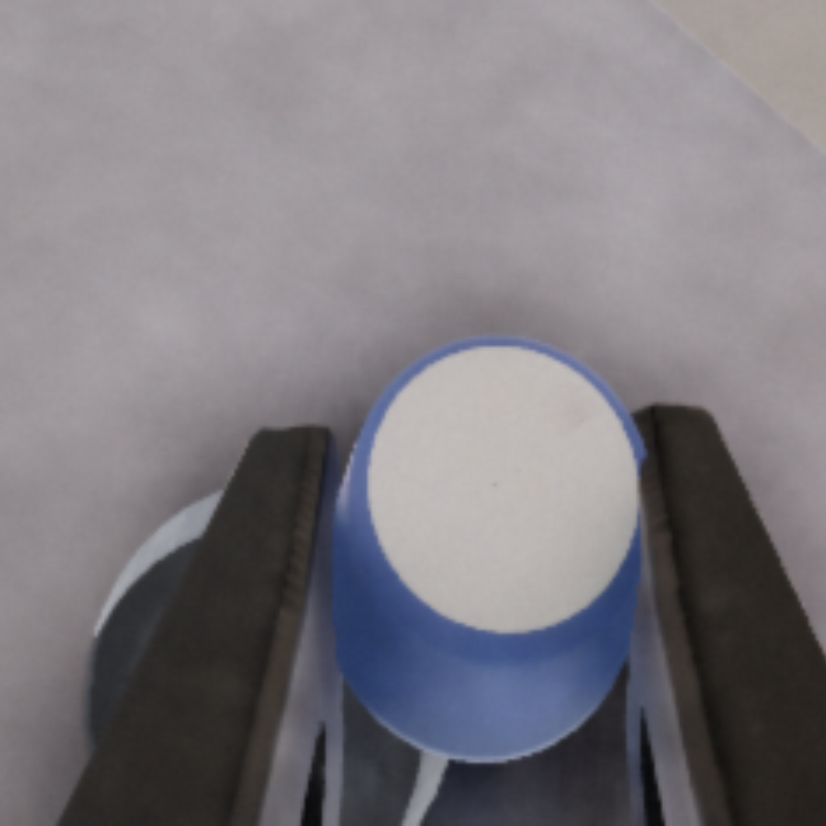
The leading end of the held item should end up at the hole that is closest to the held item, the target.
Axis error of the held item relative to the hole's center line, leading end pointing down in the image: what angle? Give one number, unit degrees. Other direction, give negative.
1
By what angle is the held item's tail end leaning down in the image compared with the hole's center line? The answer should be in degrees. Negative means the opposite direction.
-1
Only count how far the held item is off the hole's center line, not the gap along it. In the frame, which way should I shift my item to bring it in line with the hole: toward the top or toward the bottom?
bottom
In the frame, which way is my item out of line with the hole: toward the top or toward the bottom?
top
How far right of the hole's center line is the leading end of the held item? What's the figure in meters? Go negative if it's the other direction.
0.0107
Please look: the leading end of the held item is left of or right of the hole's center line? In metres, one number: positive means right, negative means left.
0.0107
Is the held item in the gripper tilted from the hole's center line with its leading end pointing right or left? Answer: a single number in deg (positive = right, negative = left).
10
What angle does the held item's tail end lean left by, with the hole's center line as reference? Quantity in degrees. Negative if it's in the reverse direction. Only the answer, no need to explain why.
10
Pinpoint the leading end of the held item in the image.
(479, 575)
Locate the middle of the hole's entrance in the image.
(277, 678)
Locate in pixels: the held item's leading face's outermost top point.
(479, 413)
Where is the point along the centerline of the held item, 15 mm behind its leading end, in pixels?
(503, 483)
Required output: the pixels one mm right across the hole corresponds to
15.8
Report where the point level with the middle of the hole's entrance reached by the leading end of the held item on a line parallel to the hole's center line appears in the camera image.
(443, 619)
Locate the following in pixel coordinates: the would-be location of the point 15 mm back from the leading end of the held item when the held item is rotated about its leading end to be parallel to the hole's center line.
(549, 491)
